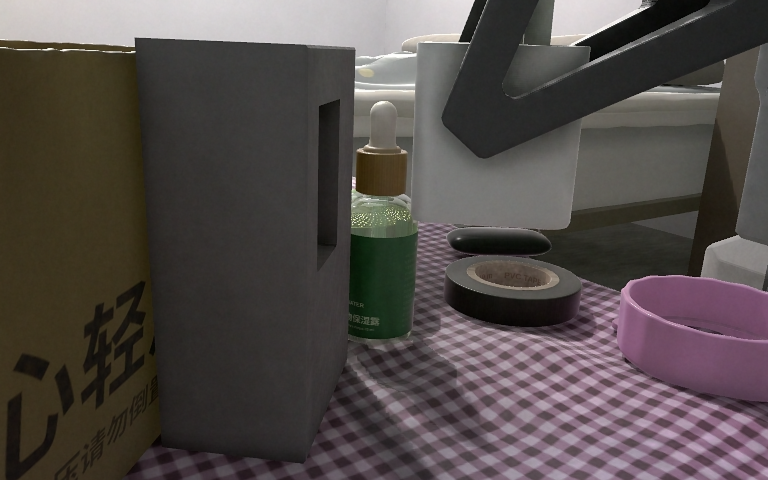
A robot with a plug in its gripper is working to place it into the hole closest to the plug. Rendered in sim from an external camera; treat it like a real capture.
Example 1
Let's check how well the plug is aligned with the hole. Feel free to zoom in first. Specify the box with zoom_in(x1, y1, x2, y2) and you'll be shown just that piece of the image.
zoom_in(250, 0, 690, 440)
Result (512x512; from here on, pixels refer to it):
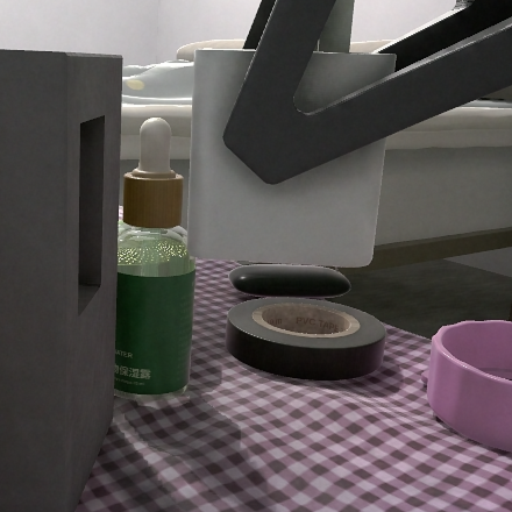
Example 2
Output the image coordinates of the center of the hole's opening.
x=91, y=213
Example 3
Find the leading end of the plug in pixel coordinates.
x=192, y=150
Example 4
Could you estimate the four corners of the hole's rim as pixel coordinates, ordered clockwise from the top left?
x=80, y=123, x=104, y=115, x=101, y=285, x=77, y=318
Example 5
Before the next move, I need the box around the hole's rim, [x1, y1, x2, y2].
[77, 115, 104, 318]
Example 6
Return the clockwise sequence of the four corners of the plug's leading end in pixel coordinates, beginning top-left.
x=193, y=48, x=199, y=48, x=192, y=233, x=184, y=258
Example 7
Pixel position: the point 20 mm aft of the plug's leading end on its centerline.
x=282, y=154
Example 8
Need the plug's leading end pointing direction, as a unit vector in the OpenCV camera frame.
[-0.99, -0.06, 0.10]
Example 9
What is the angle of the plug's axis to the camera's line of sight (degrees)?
87
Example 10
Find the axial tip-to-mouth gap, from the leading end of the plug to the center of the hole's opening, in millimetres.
24.3
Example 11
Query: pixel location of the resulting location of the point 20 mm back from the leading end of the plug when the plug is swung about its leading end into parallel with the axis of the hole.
x=282, y=155
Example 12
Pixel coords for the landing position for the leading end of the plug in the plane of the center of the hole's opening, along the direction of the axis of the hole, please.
x=86, y=144
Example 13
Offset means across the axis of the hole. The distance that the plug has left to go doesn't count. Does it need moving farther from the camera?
Yes.
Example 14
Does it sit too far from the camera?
No.
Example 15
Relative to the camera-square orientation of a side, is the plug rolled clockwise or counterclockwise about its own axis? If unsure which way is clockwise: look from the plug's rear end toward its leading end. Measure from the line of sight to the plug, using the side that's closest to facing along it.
Counterclockwise
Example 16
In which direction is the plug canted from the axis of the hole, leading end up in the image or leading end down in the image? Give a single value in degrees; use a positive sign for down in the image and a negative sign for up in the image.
+1
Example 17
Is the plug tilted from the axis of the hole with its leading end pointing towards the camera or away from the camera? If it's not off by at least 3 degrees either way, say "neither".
neither
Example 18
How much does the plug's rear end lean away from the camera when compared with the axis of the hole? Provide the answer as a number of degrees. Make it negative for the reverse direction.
+1
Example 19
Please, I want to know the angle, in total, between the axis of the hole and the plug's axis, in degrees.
1
